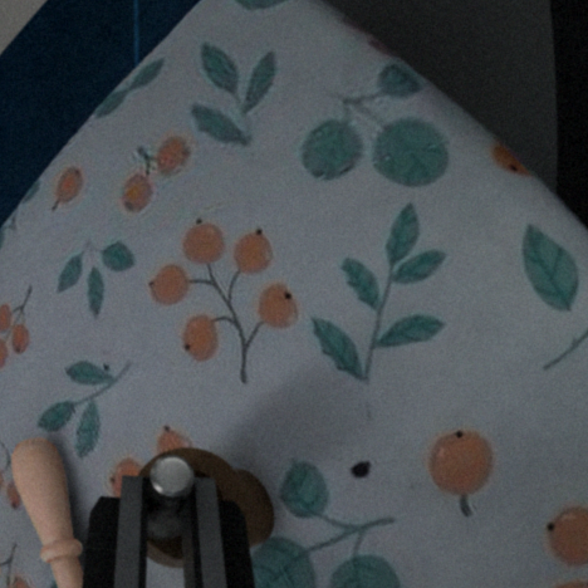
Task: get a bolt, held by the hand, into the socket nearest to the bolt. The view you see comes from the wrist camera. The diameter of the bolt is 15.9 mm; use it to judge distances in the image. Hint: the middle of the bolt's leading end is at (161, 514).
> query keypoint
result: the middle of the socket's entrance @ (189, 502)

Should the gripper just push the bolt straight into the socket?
No. Move the bolt 8.4 mm right and 4.7 mm up in the image. Then guide it straight in.
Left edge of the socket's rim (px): (155, 500)
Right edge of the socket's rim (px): (223, 503)
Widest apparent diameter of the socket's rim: 68 px
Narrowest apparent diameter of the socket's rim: 65 px
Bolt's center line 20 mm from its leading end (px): (165, 501)
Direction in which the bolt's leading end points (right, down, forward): [-0.14, 0.53, 0.83]

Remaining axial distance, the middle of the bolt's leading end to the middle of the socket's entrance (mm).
Can't tell exactly from nearly end-on: probably 0 to 17 mm. A look from the side would settle it.
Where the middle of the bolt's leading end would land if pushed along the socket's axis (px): (161, 515)
